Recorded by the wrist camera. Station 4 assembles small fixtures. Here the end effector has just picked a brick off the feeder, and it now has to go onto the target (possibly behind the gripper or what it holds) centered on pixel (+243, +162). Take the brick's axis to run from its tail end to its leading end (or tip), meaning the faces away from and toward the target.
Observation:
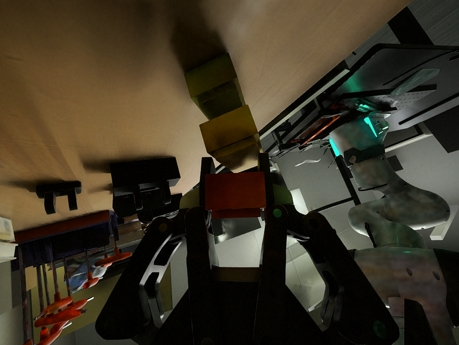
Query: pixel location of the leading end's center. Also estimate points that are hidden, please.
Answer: (236, 182)
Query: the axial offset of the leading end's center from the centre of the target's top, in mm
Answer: 13 mm
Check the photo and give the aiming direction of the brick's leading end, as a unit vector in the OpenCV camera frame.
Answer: [-0.03, -0.97, 0.22]
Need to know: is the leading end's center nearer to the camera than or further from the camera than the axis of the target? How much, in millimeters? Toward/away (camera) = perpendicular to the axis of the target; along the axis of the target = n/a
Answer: Hard to tell from this view: probably between 9 mm nearer and 3 mm further. A closer look or another angle would help.
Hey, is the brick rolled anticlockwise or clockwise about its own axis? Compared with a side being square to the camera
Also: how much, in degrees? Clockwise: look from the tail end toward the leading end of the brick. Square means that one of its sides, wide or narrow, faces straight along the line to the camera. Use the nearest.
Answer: Anticlockwise, 1°
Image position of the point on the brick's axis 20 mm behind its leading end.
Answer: (237, 211)
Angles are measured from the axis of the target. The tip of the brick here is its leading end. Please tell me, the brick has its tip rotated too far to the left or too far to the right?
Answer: Too far to the right.
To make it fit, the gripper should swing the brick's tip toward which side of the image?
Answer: Left
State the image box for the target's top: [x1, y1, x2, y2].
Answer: [213, 143, 263, 174]
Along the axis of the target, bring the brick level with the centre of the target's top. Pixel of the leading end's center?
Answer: (230, 165)
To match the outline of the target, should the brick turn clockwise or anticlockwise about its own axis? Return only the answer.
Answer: Anticlockwise
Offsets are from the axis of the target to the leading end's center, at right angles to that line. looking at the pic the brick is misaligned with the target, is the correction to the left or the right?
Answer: to the right
